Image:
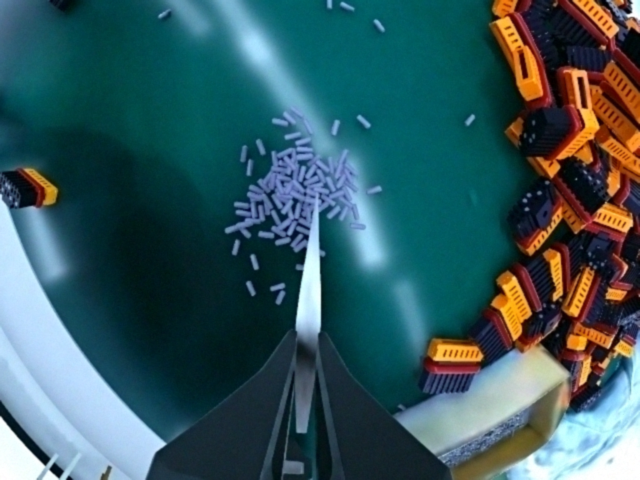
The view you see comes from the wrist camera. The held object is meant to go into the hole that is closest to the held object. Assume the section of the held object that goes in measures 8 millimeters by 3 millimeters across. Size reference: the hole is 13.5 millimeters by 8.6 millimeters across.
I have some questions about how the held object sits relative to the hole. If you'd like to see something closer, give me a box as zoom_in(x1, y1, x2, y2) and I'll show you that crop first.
zoom_in(240, 360, 360, 480)
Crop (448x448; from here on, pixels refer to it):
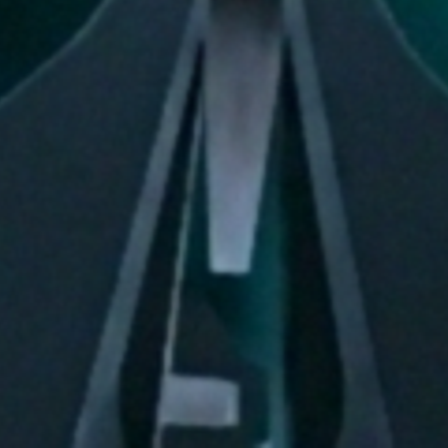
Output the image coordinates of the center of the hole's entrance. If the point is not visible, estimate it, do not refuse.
(188, 400)
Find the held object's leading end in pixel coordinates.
(229, 268)
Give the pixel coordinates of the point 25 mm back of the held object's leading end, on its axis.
(235, 165)
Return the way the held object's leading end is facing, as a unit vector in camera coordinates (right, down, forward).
[-0.07, 0.95, 0.30]
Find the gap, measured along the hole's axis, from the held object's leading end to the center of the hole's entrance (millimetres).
32.1
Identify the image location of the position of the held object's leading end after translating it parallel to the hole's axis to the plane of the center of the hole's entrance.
(211, 380)
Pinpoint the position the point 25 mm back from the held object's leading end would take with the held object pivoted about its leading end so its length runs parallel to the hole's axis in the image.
(247, 153)
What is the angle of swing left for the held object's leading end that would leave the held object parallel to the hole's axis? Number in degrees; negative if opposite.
+3
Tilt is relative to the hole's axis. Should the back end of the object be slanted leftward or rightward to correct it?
It should be slanted rightward.
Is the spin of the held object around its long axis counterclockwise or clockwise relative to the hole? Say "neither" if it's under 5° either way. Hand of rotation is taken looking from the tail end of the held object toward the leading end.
neither
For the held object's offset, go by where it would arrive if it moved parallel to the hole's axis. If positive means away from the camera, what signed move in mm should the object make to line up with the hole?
-4.7 mm
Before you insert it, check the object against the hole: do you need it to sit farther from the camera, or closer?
Closer
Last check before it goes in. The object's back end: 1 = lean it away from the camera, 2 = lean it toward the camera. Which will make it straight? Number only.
1
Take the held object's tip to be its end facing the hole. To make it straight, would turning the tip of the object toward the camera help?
Yes
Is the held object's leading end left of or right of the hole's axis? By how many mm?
3.2 mm right
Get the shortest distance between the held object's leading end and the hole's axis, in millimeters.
5.7
